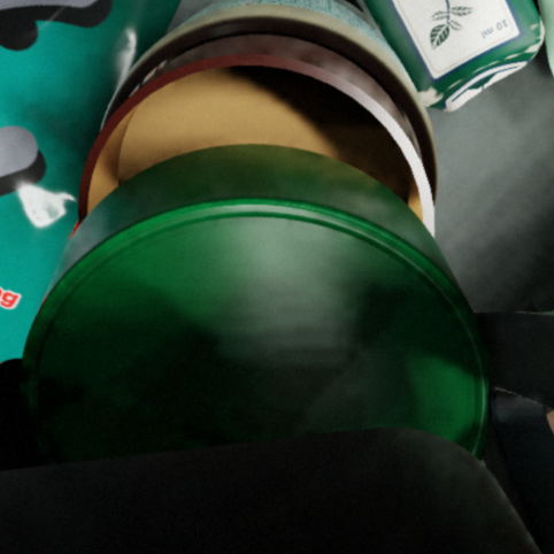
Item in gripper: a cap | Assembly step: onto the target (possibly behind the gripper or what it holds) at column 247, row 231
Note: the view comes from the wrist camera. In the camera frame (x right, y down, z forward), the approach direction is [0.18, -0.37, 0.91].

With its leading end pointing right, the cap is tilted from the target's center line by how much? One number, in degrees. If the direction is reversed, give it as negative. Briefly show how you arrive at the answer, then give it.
Leading end at (248,335)
20 mm back along its center line: (251,415)
If it were straight, that would be at (234,413)
The difference has a component of 16.7 px right
At about 7.18 px/mm, that's 16.7 / 7.18 = 2.3 mm
Its back end leans asin(2.3 / 20) = 7° that way, so its leading end points left
=> -7
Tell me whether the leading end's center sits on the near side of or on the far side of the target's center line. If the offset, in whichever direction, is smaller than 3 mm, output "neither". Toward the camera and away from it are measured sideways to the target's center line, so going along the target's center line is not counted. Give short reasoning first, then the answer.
Leading end at (248,335), target at (247,231)
Gap along the axis ≈ 6.0 mm
Pushed straight on, it lands at (251,316)
Its miss has a component of 81.7 px to the far side
Scale that way ≈ 5.17 px/mm
Offset = 81.7 / 5.17 = 15.8 mm
=> Far side
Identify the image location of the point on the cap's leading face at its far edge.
(216,486)
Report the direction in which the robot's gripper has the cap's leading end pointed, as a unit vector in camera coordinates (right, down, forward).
[0.07, -0.38, 0.92]
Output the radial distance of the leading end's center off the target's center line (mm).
16.2
